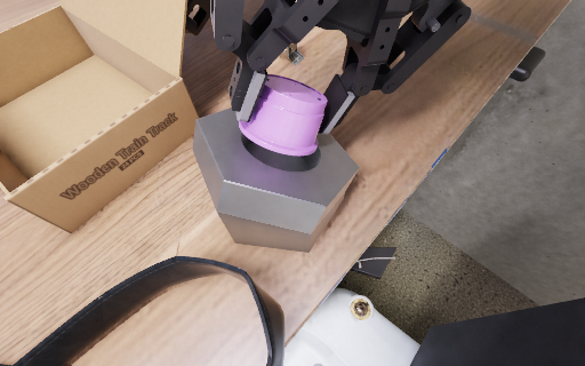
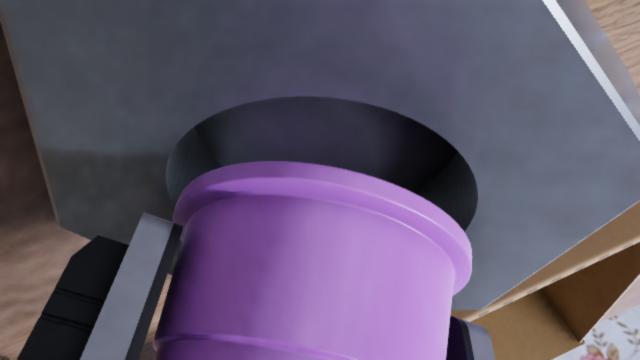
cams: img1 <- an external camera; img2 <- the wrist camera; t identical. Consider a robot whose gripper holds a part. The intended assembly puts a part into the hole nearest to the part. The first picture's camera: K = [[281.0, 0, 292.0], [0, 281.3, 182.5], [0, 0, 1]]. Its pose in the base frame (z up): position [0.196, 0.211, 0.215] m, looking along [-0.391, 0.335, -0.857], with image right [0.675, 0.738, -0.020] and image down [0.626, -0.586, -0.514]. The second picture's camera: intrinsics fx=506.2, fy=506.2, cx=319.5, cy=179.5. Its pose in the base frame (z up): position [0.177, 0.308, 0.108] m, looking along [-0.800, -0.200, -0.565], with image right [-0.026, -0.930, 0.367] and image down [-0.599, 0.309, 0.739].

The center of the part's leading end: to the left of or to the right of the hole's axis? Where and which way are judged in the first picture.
left
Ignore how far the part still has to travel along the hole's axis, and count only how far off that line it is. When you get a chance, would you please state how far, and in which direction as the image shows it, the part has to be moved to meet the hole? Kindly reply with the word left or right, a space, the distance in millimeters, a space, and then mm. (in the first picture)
right 4.7 mm
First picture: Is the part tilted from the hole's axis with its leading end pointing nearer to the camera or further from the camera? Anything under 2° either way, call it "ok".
nearer
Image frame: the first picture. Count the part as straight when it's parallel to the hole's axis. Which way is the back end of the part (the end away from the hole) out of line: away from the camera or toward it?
Away from the camera
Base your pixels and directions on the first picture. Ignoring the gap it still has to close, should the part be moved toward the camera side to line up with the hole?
Yes
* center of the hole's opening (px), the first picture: (282,144)
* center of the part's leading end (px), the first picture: (278,134)
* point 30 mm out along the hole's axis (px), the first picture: (295,107)
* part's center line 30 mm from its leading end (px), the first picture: (291,94)
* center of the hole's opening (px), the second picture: (319,207)
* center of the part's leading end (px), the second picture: (321,243)
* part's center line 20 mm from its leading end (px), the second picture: (301,344)
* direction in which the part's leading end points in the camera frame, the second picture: [0.18, -0.84, 0.52]
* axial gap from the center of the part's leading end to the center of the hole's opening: 5.0 mm
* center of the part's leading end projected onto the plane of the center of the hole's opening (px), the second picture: (322,222)
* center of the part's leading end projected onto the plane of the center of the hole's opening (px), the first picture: (276,139)
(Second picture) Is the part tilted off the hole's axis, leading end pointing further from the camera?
no
